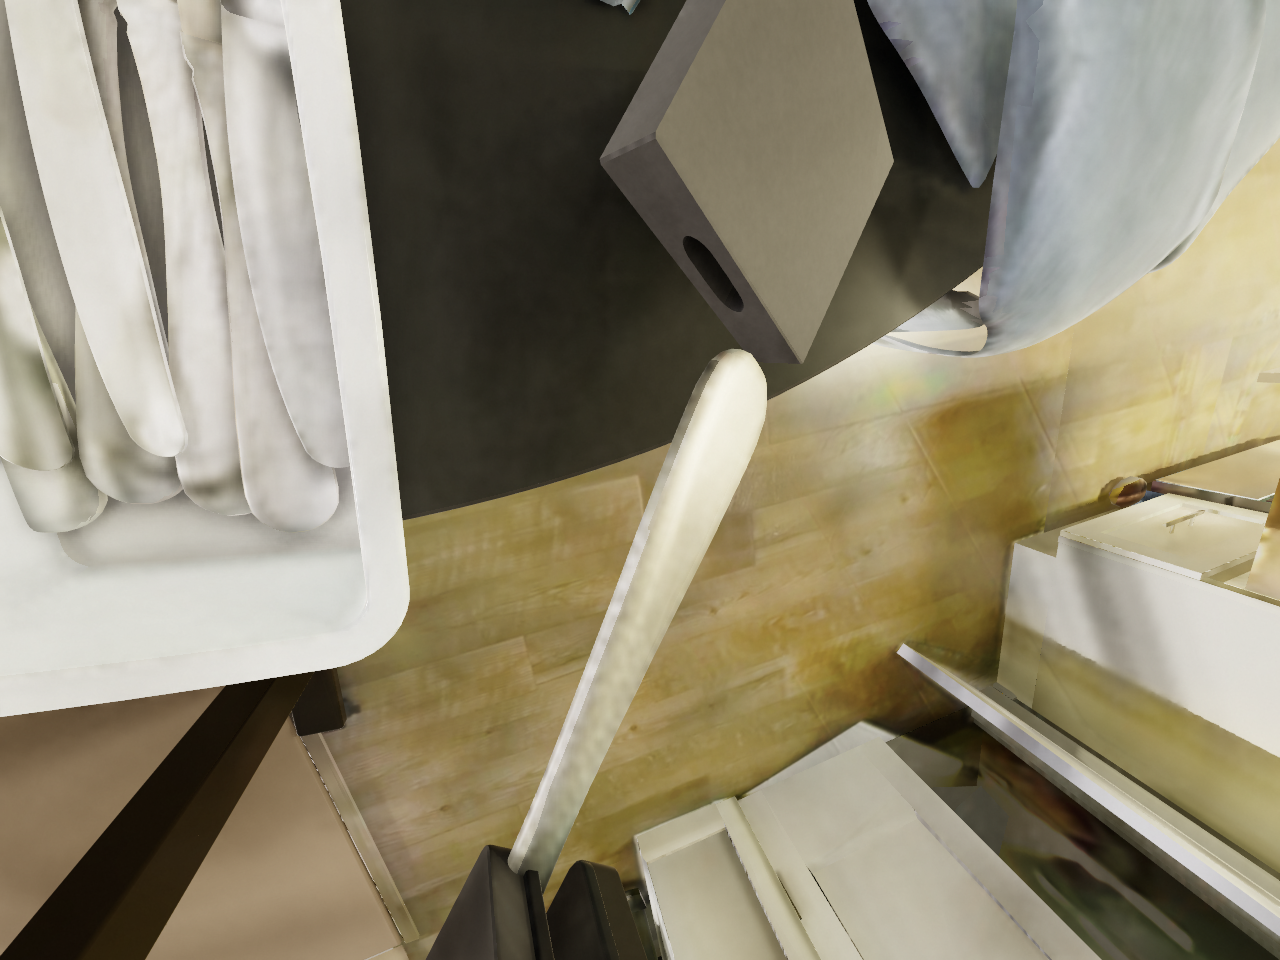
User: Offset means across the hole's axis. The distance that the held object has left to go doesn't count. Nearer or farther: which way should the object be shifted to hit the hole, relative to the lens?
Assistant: Farther

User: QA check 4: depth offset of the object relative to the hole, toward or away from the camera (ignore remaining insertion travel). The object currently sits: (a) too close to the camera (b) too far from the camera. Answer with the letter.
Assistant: a

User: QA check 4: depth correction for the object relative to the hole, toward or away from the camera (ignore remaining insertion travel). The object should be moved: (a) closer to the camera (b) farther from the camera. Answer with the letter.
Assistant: b

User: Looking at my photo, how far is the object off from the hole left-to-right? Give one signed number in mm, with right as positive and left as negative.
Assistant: +13.8 mm

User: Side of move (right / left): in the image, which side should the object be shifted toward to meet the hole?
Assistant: Left

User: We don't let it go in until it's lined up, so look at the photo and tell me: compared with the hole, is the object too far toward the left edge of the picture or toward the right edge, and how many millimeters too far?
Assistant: Toward the right edge, 13.8 mm

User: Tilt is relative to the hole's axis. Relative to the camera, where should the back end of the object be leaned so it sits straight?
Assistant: Away from the camera
